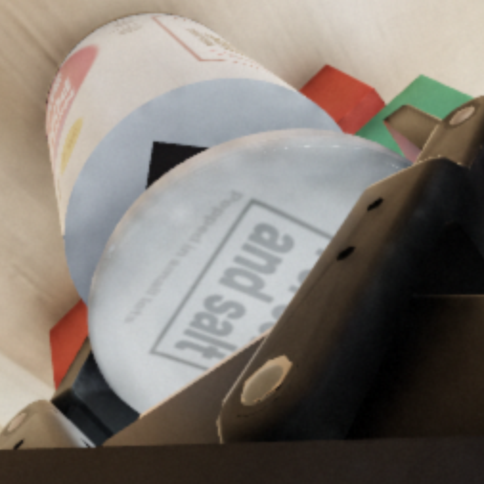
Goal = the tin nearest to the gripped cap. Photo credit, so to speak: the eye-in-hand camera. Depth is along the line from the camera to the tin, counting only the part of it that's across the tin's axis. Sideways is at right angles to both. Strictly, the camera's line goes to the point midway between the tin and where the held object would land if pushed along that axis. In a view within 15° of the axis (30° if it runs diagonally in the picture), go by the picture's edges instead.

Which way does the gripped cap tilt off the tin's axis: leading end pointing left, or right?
right
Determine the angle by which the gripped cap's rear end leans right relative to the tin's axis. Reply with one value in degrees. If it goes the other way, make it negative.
-10.8
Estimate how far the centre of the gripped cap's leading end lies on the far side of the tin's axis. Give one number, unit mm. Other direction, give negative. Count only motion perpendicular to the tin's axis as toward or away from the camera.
5.7
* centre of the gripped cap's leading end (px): (285, 302)
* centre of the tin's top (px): (225, 233)
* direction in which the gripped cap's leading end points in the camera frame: [-0.18, -0.55, 0.81]
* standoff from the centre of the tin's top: 27.1 mm
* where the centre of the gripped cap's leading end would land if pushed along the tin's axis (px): (245, 243)
